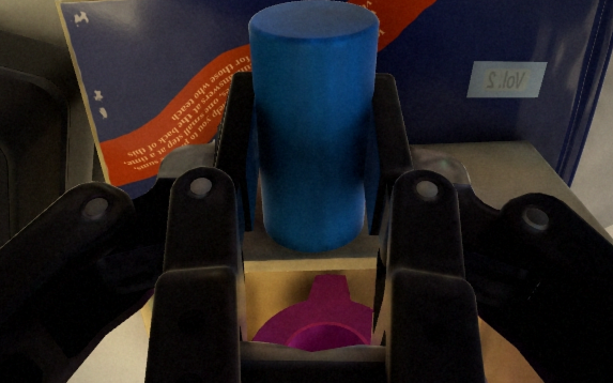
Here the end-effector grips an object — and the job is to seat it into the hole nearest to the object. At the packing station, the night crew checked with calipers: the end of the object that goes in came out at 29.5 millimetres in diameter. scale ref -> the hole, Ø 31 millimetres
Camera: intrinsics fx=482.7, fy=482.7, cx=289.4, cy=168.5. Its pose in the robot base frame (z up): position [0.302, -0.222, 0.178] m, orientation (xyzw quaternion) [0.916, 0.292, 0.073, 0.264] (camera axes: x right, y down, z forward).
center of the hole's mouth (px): (326, 359)
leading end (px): (313, 220)
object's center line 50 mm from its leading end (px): (312, 58)
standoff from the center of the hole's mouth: 61 mm
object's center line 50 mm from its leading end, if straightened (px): (297, 55)
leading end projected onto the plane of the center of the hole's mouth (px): (326, 354)

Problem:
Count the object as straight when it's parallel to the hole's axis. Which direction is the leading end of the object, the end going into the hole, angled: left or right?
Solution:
left

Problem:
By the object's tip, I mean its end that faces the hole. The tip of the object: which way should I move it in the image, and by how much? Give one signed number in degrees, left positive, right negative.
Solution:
-4°

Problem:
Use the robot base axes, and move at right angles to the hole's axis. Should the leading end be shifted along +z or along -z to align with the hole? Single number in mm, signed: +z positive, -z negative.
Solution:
2

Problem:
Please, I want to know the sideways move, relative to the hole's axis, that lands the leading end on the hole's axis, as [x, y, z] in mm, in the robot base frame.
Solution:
[-0.1, -0.1, 2.3]

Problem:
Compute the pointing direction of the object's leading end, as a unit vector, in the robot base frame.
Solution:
[0.60, -0.80, -0.05]

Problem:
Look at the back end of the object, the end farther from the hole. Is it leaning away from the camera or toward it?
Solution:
Toward it

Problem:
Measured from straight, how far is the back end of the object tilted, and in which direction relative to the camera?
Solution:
3°, toward the camera

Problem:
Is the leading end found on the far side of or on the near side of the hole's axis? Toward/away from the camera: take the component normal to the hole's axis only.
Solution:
far side

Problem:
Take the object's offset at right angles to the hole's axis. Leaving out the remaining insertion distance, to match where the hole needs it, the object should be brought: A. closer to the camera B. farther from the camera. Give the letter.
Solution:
A
